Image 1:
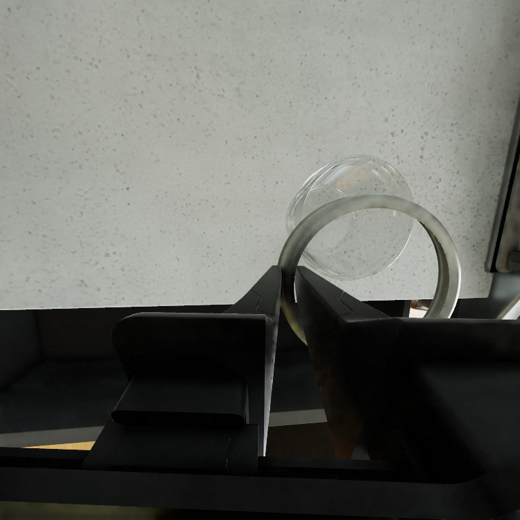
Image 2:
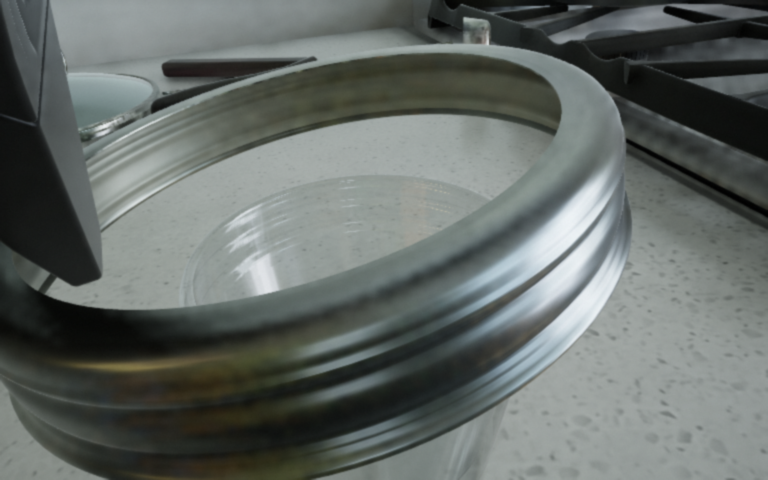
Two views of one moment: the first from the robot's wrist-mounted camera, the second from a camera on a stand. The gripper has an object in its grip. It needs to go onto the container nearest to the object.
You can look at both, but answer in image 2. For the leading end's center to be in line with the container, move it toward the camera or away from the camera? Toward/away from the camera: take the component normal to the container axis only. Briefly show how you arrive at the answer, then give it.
Image 2: leading end at [317, 226], container at [360, 247]
Image 1: leading end at [357, 279], container at [358, 221]
Let g be the gap along the axis, d the offset away from image 2's camera, and s the offset to the right in image 2
s ≈ -7.5 mm
In image 2 it looks 3.9 mm out along the axis: 0.84 g + 0.54 d + 0.02 s = 3.9
In image 1 it looks 31.6 mm across the axis (down is positive): -0.98 d + 0.21 s = 31.6
Solving: g = 26.6 mm, d = -33.9 mm
=> Away

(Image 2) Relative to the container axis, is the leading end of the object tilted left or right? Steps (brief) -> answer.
Leading end at [317, 226]
10 mm back along its center line: [299, 169]
If it were straight, that would be at [309, 168]
The difference has a component of 10.2 px left
At about 6.86 px/mm, that's 10.2 / 6.86 = 1.5 mm
Its rear end leans asin(1.5 / 10) = 9° that way, so its leading end points right
=> Right
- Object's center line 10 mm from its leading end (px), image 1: [365, 283]
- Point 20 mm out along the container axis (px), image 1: [378, 221]
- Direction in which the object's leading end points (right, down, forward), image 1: [0.03, -0.14, 0.99]
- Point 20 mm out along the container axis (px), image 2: [353, 170]
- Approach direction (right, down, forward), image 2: [0.05, 0.84, 0.53]
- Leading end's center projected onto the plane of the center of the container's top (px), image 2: [334, 352]
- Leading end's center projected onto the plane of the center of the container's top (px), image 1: [334, 268]

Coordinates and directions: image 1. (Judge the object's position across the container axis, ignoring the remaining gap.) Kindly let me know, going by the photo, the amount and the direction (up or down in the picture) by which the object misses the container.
Down, 33.9 mm

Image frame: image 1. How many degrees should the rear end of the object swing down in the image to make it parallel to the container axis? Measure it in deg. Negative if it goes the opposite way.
1
